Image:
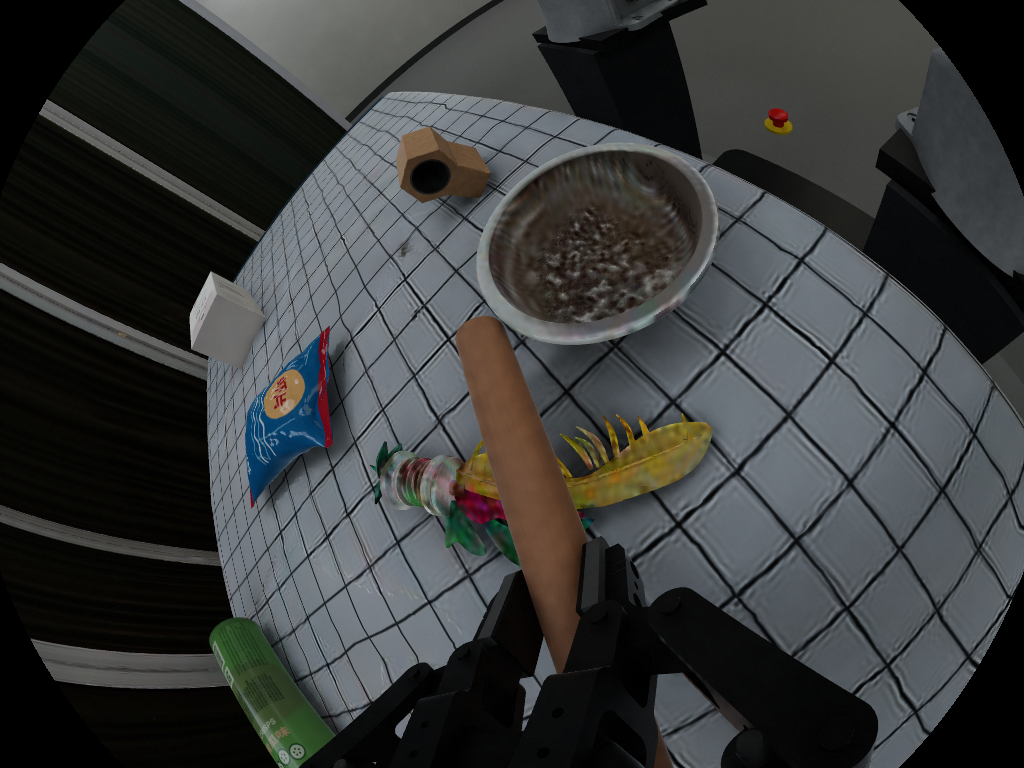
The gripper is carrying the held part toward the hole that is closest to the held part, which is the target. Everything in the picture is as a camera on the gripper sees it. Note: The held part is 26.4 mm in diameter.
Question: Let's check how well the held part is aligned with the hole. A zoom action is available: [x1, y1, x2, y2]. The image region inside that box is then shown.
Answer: [300, 60, 710, 470]
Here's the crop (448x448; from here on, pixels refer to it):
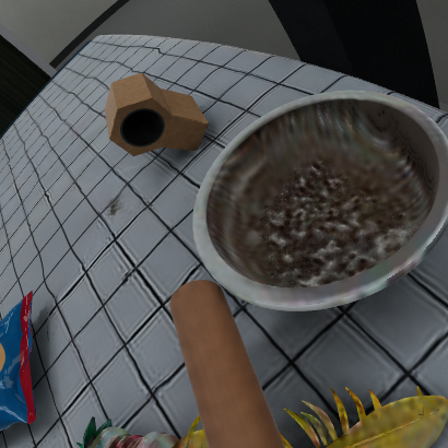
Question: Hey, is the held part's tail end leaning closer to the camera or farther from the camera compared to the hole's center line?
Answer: closer
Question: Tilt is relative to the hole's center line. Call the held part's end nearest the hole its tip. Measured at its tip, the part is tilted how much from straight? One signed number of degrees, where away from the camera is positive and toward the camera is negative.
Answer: +7°
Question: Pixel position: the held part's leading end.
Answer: (196, 300)
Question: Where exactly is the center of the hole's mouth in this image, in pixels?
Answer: (142, 128)
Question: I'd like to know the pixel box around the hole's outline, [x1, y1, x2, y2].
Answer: [122, 110, 162, 145]
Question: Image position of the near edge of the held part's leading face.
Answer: (190, 280)
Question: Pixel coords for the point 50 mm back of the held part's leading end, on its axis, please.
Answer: (225, 385)
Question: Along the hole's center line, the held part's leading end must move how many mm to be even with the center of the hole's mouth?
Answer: 177.9 mm
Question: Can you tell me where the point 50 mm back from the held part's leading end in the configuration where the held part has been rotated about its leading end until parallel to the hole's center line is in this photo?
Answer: (226, 392)
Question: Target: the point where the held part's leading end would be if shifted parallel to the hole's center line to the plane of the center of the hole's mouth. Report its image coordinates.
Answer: (142, 128)
